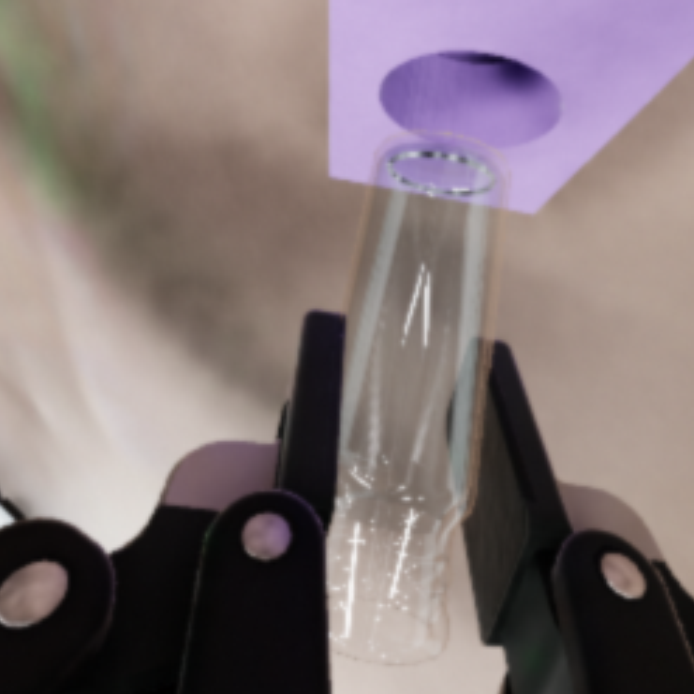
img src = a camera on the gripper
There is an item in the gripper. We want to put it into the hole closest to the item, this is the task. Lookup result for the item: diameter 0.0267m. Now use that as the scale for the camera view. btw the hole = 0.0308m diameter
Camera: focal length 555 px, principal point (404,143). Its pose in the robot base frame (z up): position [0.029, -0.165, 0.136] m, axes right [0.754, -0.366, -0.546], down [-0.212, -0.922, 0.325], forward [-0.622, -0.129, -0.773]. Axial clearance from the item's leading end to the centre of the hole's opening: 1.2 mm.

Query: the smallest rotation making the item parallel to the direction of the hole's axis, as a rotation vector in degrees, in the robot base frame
[-2, 3, 3]
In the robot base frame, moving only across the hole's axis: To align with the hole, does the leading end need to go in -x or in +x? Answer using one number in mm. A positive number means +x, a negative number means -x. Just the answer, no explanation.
+13.6
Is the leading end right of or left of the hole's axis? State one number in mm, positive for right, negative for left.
-3.5
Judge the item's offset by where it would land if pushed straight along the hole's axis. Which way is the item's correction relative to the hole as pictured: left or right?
Right
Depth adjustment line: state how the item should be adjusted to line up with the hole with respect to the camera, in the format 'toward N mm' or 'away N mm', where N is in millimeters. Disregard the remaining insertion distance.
toward 17.3 mm
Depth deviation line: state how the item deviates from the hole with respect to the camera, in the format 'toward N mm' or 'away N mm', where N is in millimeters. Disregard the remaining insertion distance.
away 17.3 mm
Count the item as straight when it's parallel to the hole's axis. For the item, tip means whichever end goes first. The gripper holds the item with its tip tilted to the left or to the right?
The tip is tilted to the right.
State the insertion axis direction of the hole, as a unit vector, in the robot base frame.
[0.01, 0.70, -0.71]
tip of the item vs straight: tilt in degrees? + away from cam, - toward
-4.2°
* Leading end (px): (443,156)
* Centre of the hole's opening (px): (468,107)
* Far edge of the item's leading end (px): (442,178)
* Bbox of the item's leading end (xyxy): [379, 126, 510, 179]
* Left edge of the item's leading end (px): (379,146)
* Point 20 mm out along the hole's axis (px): (456,218)
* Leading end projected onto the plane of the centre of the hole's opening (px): (444,150)
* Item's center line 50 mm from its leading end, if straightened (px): (408,442)
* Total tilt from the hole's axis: 4.6°
